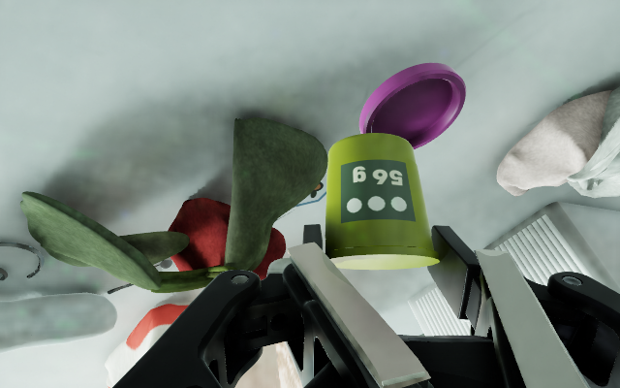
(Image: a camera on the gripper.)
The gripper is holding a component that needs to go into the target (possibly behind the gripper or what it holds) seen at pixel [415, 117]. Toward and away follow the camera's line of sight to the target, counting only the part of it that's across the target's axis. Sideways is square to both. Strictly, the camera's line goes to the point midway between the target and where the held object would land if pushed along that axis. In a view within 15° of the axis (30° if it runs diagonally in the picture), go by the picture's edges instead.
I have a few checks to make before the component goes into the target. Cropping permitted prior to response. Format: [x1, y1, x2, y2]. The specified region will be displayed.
[210, 0, 500, 290]
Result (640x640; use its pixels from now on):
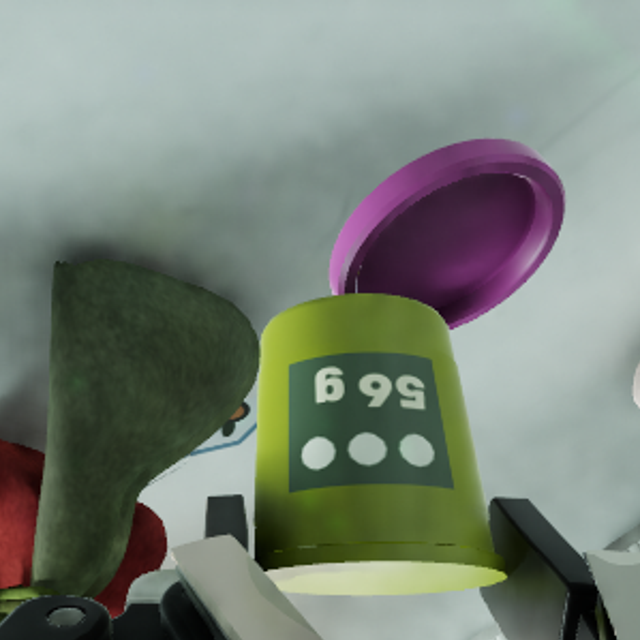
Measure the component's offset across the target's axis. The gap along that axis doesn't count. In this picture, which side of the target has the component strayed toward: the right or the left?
It has strayed toward the left.
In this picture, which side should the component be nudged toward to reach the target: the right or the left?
It should be nudged toward the right.
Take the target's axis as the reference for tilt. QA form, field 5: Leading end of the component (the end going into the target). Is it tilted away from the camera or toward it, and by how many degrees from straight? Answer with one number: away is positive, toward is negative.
-8°
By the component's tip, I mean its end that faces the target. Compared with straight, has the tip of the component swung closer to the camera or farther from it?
closer
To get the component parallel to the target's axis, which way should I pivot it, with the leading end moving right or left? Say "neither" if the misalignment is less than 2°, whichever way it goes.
left
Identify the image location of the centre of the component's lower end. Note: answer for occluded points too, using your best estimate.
(353, 333)
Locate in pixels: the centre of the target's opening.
(453, 259)
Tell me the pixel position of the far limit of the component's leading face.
(381, 363)
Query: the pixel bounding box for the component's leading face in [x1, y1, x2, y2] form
[261, 291, 447, 366]
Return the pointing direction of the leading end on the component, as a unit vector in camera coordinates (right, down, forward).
[0.01, -0.95, 0.30]
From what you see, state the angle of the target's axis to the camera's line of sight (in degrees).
54°
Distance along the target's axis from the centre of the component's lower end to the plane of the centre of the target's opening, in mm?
9.6 mm
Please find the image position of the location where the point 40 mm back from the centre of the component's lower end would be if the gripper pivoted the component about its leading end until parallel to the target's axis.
(436, 499)
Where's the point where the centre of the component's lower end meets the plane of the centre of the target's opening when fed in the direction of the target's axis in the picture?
(336, 298)
